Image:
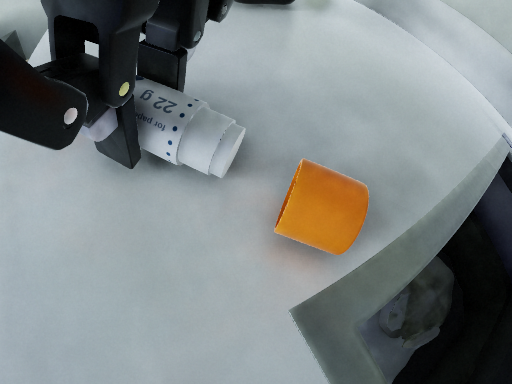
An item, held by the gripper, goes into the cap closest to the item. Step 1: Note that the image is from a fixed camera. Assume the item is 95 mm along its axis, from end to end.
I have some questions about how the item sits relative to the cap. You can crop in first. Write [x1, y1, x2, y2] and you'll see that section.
[100, 0, 370, 270]
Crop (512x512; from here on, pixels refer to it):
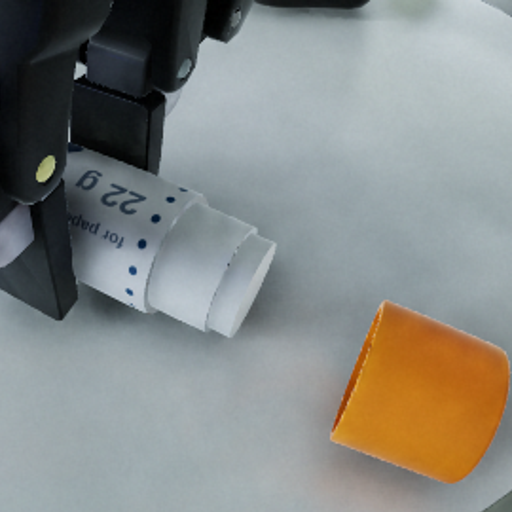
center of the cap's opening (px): (356, 369)
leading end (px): (253, 290)
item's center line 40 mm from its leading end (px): (91, 216)
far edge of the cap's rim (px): (354, 366)
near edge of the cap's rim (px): (359, 374)
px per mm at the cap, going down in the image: 5.5
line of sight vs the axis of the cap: 87 degrees
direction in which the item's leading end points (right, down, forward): [0.90, 0.43, 0.05]
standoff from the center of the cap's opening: 25 mm
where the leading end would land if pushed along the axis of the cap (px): (368, 334)

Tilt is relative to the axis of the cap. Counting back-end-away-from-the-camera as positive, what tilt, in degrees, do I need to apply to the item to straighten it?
7 degrees

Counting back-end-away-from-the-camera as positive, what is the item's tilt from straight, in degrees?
-7 degrees

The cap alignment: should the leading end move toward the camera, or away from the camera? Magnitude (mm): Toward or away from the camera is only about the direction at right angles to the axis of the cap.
Unclear from this view: somewhere between 27 mm toward and 5 mm toward. I'd look again from closer, or from another side.
